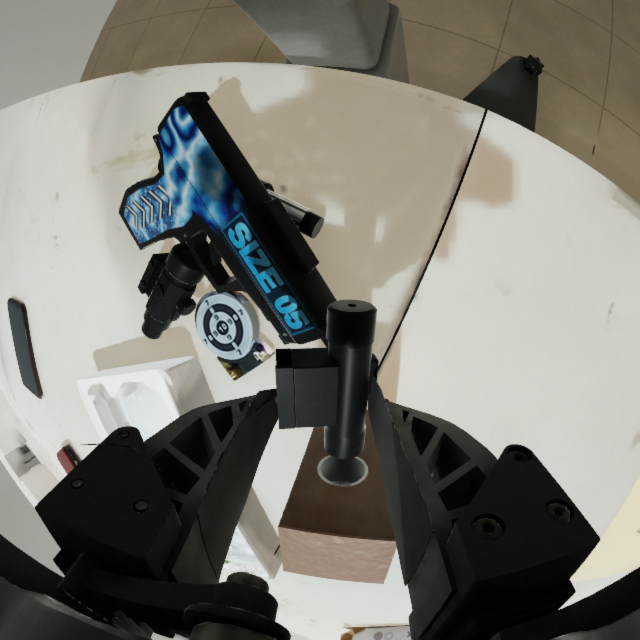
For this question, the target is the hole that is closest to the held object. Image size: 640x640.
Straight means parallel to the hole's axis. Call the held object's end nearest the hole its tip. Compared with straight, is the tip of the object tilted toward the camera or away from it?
The tip is tilted 4° away from the camera.
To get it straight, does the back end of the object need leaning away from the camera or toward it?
Away from the camera
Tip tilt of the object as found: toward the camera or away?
As found, the tip is tilted 4° away from the camera.
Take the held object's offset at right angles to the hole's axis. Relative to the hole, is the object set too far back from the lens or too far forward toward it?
Too far forward toward the lens, 4.3 mm.
